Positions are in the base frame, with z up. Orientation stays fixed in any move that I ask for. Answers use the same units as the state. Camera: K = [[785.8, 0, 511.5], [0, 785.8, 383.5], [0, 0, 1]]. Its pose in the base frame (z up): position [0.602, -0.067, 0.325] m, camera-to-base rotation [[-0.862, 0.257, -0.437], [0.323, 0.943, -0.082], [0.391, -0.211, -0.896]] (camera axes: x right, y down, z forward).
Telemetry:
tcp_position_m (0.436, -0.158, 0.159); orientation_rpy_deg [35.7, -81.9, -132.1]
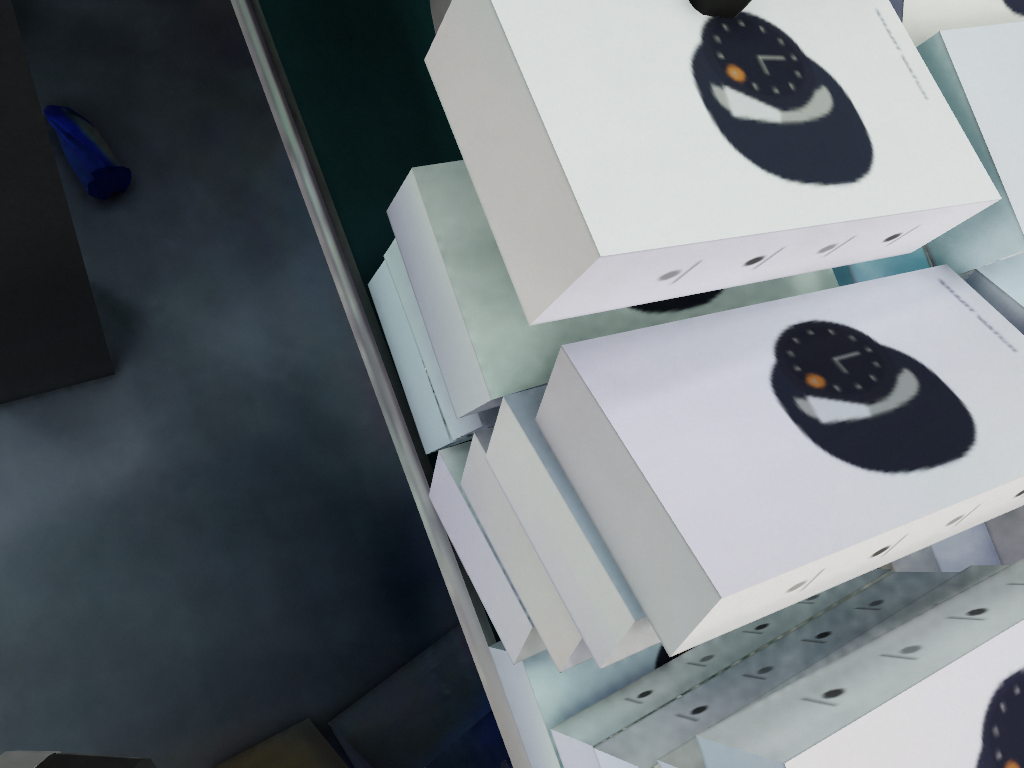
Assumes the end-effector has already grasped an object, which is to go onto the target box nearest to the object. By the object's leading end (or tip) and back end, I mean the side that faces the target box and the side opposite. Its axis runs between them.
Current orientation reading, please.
[35.7, -81.9, -132.1]
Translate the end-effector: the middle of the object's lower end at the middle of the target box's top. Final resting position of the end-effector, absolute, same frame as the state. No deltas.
(0.427, -0.152, 0.115)
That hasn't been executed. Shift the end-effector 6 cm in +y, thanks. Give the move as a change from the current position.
(0.000, 0.060, 0.000)
